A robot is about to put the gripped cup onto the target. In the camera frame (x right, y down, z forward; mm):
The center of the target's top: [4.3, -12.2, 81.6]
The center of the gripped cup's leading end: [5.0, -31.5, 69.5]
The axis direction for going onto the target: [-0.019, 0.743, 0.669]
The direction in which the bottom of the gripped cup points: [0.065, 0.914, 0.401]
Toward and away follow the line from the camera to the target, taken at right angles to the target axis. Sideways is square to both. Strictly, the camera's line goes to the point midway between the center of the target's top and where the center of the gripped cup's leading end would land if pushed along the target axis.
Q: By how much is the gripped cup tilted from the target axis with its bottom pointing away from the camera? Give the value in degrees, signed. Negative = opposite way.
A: -18

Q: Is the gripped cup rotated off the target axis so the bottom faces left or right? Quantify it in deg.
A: right, 6 degrees

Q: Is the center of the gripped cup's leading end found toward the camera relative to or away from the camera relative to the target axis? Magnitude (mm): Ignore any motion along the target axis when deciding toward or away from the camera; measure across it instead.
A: away, 3.9 mm
